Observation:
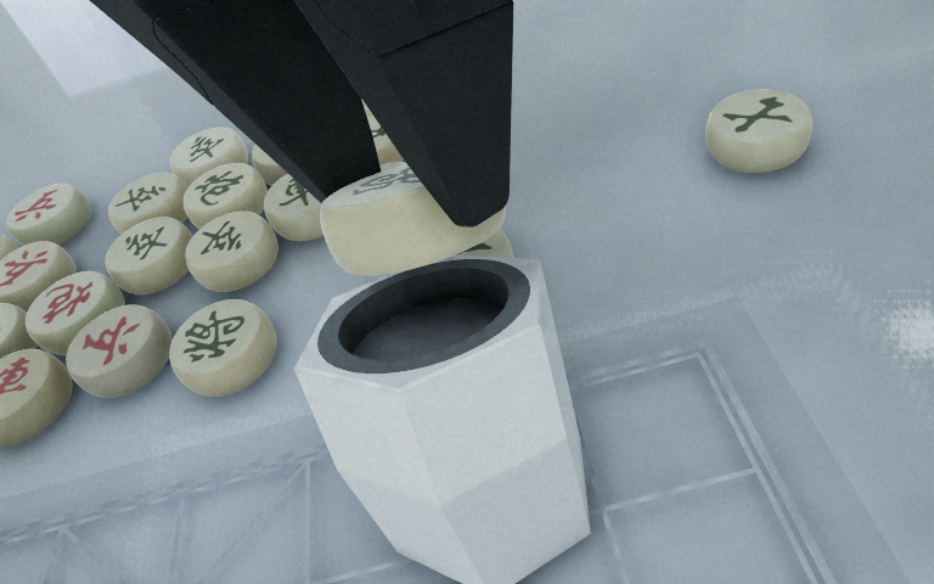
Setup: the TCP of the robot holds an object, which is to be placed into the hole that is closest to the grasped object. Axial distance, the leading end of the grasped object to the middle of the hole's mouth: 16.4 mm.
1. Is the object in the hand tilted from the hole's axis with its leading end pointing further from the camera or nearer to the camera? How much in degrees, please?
6° nearer

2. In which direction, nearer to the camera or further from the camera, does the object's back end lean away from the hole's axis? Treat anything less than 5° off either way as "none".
Further

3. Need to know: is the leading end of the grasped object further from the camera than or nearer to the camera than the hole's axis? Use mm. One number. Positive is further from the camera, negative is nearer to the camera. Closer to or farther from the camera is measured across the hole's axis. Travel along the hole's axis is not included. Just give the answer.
-3.5

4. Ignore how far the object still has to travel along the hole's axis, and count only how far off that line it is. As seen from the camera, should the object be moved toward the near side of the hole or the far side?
far
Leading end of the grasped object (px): (423, 241)
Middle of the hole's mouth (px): (422, 309)
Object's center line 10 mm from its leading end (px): (408, 194)
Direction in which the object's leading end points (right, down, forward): [0.27, 0.90, 0.34]
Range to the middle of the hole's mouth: 15.3 cm
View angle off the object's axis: 75°
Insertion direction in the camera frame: [0.24, 0.87, 0.43]
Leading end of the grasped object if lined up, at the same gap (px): (401, 241)
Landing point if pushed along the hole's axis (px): (444, 310)
